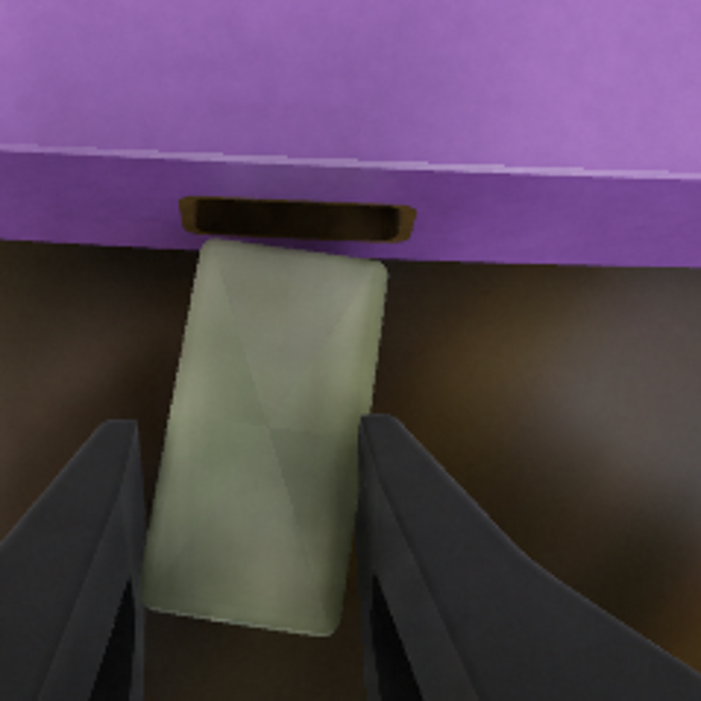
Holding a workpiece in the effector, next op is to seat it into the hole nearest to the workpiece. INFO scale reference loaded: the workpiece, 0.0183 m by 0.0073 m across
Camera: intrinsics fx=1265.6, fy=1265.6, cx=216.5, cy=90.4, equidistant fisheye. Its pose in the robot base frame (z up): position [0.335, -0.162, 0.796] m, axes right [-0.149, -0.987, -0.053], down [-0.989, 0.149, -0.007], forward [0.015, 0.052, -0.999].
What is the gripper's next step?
Swing the workpiece's tail end 6° right, pivoting on its leading end. Move the workpiece 2 mm towards the camera. Then guide it straight in.
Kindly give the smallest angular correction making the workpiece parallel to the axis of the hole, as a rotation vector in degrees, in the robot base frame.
[2, -1, 5]
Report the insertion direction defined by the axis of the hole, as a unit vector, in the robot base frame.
[0.88, -0.17, -0.45]
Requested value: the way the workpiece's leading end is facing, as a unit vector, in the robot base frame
[0.85, -0.27, -0.46]
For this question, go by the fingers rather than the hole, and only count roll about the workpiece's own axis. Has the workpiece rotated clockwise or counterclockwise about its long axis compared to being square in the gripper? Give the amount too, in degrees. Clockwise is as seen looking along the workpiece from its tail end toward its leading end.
1° counterclockwise
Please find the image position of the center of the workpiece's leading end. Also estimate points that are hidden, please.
(295, 258)
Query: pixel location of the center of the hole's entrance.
(297, 220)
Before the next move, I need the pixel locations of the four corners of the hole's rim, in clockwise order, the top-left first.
(191, 197), (405, 207), (396, 241), (195, 232)
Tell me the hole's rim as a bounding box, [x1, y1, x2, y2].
[191, 197, 405, 241]
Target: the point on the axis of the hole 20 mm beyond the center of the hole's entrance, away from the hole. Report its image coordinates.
(287, 420)
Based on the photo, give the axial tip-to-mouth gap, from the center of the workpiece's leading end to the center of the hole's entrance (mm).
3
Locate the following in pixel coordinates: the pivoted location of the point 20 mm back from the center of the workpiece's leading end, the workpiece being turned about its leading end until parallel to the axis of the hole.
(285, 457)
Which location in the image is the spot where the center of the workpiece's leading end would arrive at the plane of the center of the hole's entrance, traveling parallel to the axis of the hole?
(296, 228)
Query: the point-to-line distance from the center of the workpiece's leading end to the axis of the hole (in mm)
2
